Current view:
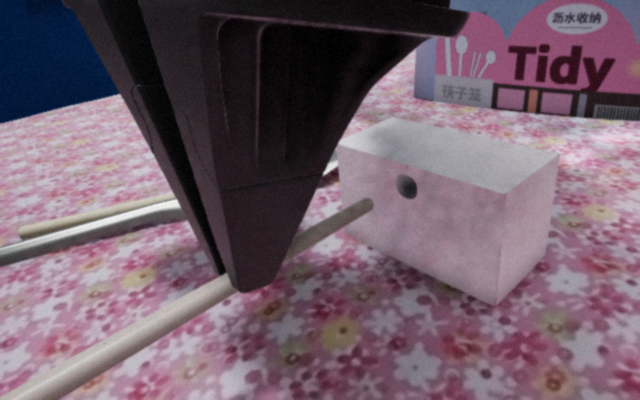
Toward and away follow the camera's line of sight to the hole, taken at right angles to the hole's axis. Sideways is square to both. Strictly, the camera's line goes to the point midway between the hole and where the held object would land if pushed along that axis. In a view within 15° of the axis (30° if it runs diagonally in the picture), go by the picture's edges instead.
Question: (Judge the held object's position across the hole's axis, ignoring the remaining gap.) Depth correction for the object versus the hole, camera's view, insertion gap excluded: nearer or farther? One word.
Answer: farther
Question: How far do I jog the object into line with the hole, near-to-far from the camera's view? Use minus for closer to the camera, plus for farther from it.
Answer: +1.6 mm
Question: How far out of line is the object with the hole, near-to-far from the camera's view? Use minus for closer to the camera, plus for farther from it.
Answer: -1.6 mm
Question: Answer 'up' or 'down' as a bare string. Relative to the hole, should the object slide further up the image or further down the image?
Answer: down
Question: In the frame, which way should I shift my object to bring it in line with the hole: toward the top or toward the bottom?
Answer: bottom
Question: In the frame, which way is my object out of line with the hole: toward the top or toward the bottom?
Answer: top
